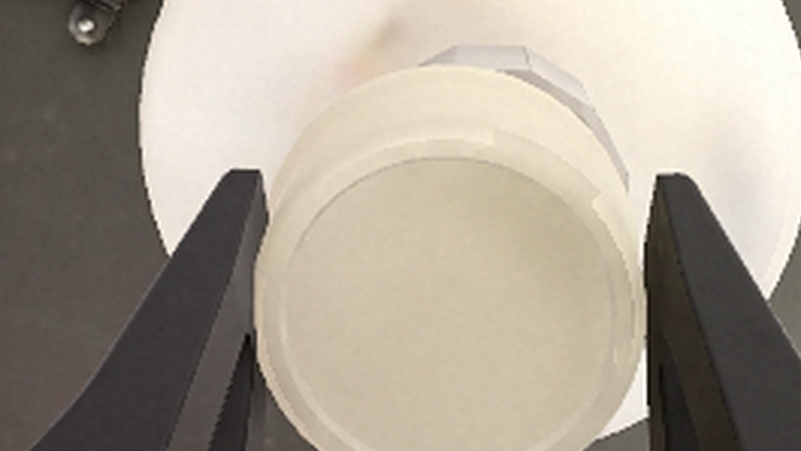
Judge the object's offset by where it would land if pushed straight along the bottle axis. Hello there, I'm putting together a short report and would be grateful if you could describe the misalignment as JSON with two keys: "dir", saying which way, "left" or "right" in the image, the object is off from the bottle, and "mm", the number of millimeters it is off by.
{"dir": "left", "mm": 4.2}
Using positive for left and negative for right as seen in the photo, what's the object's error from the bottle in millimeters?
+4.2 mm
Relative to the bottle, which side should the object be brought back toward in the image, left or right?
Right
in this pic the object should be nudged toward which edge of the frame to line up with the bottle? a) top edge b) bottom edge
a
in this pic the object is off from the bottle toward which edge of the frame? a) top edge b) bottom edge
b
